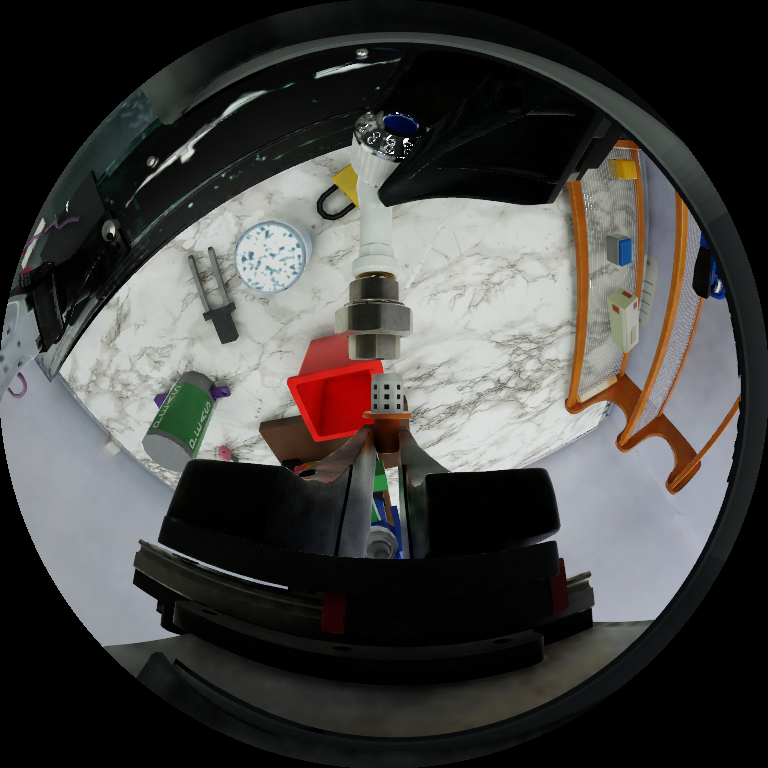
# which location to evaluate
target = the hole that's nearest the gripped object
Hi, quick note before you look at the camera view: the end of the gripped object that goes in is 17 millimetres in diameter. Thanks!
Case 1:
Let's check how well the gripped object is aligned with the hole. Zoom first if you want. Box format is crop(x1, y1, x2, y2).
crop(340, 340, 470, 470)
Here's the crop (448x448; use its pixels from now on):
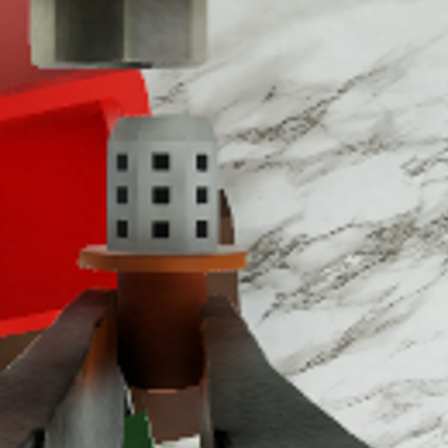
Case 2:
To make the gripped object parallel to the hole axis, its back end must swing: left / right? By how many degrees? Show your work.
Leading end at (163, 118)
30 mm back along its center line: (163, 309)
If it were straight, that would be at (164, 305)
The difference has a component of 2.0 px left
At about 6.3 px/mm, that's 2.0 / 6.3 = 0.3 mm
Its back end leans asin(0.3 / 30) = 1° that way, so its leading end points right
Final answer: Right, 1 deg
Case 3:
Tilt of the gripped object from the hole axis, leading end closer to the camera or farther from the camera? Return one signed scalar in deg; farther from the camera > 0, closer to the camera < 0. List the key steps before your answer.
If it were straight, the gripped object would be seen about 93° from end-on
It's seen about 86° from end-on
Its back end leans 93 - 86 = 7° closer to the camera, so its leading end points farther from the camera
Final answer: +7
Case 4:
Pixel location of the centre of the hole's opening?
(120, 68)
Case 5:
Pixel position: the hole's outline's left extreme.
(58, 68)
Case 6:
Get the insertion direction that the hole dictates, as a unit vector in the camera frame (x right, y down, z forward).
[-0.01, -1.00, -0.09]
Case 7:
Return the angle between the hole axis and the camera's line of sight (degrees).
90 deg
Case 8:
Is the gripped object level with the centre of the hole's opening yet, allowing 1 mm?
No
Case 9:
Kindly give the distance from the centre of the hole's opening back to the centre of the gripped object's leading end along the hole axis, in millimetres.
7.9 mm
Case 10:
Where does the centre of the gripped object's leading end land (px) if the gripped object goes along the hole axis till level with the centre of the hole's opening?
(163, 67)
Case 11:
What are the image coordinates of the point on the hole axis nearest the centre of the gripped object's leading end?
(120, 118)
